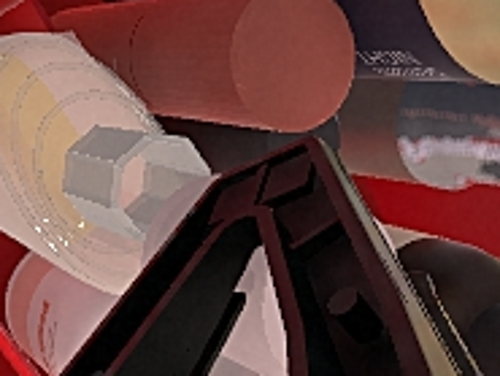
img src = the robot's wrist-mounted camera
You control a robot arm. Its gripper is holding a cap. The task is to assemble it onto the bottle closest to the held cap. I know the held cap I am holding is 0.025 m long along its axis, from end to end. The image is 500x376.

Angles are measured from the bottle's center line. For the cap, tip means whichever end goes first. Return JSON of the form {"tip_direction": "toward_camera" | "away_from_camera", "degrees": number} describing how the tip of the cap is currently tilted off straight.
{"tip_direction": "toward_camera", "degrees": 4}
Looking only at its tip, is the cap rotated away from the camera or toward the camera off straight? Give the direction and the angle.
Toward the camera, 4°
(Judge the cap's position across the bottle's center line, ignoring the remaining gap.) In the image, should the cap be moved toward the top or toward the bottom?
Top
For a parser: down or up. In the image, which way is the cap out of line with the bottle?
down
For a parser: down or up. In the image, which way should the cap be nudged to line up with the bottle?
up
